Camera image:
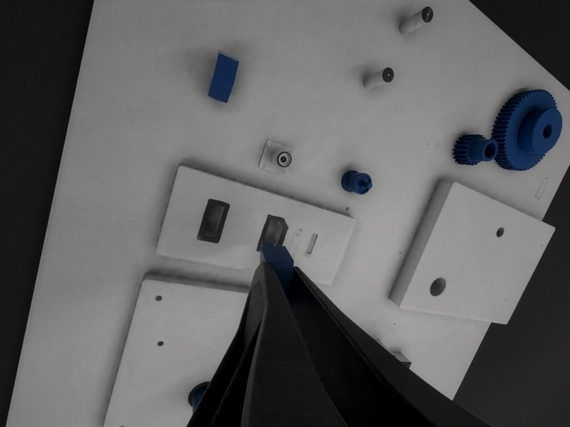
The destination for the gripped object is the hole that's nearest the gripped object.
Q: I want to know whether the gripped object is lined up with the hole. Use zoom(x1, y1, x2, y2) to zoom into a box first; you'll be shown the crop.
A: zoom(200, 180, 300, 280)
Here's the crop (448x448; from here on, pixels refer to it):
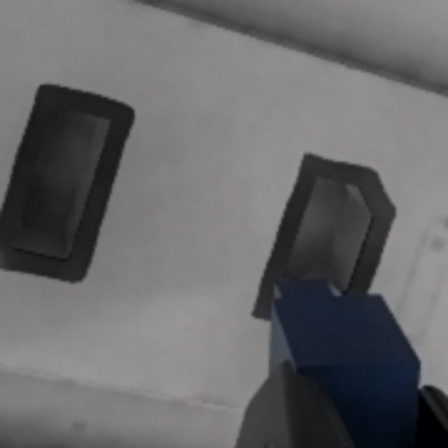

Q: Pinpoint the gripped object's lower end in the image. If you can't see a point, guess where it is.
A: (305,346)

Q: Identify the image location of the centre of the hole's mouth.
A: (329,247)

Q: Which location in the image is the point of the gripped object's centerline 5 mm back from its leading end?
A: (313,364)

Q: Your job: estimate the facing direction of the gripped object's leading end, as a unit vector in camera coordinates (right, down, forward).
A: [-0.23, -0.26, 0.94]

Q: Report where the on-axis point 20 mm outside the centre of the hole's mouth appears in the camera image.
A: (374,300)

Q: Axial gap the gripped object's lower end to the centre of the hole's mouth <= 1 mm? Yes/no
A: no

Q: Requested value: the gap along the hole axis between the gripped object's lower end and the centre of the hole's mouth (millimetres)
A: 23.3

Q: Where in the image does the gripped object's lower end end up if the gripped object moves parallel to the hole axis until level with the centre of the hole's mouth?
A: (261,277)

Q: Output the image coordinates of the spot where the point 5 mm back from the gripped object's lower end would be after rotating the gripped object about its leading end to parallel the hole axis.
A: (316,363)

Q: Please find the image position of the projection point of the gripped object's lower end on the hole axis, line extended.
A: (383,310)

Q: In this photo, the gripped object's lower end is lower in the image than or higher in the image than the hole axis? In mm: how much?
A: 3.2 mm lower

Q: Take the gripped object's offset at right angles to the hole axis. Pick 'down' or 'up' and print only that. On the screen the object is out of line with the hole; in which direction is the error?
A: down

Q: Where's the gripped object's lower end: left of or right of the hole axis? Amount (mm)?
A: 9.6 mm left

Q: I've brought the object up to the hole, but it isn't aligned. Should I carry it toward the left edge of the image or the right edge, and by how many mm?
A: The right edge, 9.6 mm

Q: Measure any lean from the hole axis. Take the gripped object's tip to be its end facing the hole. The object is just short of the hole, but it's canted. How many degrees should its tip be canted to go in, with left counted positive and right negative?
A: +5°

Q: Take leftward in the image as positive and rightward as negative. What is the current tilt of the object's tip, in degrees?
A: -5°

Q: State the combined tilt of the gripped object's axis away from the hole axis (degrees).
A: 5
